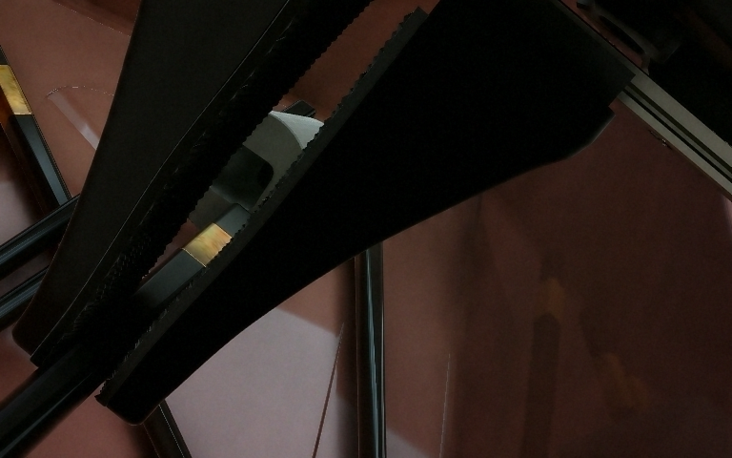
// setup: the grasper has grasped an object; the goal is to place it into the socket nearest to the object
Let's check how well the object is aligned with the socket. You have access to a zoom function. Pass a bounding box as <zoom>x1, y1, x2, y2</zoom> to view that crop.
<zoom>180, 140, 440, 400</zoom>
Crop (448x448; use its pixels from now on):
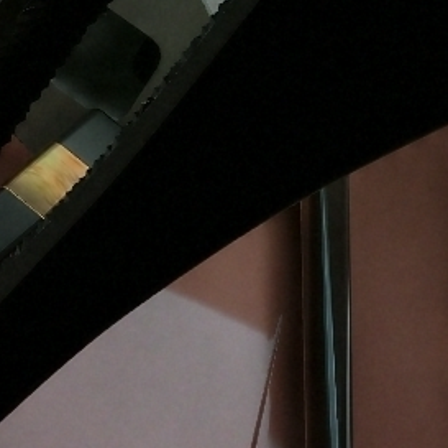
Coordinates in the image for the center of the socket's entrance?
(104, 62)
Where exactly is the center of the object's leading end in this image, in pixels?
(100, 142)
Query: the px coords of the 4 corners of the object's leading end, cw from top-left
(94, 101), (140, 139), (105, 182), (60, 145)
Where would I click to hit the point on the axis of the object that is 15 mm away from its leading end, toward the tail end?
(66, 173)
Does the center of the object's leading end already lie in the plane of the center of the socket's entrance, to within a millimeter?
Yes
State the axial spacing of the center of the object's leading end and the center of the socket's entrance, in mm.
1
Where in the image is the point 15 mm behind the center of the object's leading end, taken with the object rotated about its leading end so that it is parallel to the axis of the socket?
(60, 149)
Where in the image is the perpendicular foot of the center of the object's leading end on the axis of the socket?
(102, 63)
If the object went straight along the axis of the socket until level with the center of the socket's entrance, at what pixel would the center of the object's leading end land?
(101, 141)
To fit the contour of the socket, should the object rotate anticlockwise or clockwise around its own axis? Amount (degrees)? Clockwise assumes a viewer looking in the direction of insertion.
6° anticlockwise
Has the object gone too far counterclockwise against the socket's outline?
No
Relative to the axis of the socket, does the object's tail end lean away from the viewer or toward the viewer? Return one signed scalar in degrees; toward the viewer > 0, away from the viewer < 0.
+1
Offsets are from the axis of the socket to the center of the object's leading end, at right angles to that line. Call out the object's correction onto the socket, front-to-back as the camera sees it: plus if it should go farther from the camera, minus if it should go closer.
-1 mm
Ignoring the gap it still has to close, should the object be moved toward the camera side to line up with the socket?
Yes
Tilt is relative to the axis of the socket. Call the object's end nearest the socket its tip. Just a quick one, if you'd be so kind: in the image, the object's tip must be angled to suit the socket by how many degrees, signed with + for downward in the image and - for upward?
+10°
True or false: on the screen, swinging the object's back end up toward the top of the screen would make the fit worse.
False
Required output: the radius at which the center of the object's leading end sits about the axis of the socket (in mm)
9
